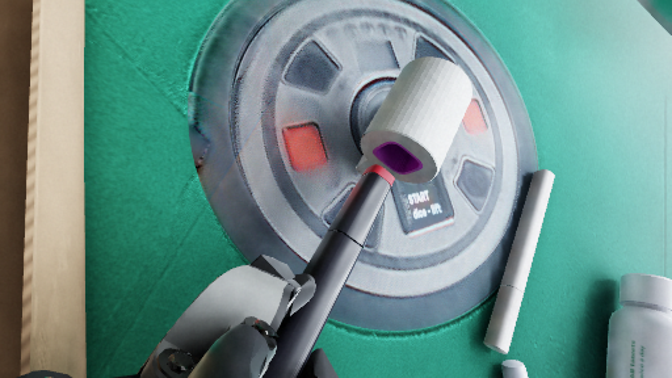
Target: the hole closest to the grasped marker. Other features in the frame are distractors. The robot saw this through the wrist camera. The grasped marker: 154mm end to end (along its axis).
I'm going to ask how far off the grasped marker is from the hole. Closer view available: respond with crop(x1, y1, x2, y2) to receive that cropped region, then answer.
crop(310, 100, 470, 260)
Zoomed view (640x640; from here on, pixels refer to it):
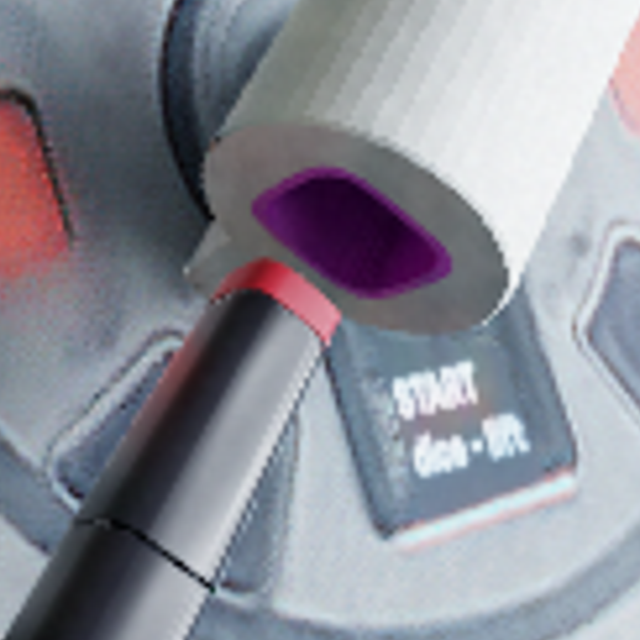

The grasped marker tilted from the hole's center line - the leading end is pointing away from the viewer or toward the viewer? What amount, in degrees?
Away, 2°

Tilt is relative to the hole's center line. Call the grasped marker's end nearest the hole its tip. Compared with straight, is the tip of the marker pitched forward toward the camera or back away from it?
The tip is pitched back away from the camera.

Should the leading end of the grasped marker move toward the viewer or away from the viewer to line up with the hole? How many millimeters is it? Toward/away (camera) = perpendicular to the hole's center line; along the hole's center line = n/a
Toward, 2 mm
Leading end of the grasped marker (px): (283, 293)
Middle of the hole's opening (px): (348, 236)
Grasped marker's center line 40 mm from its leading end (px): (124, 586)
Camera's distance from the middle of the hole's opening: 15.0 cm
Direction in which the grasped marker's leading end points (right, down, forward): [0.47, -0.79, 0.40]
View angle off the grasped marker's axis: 60°
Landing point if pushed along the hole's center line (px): (318, 228)
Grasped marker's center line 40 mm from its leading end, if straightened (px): (123, 590)
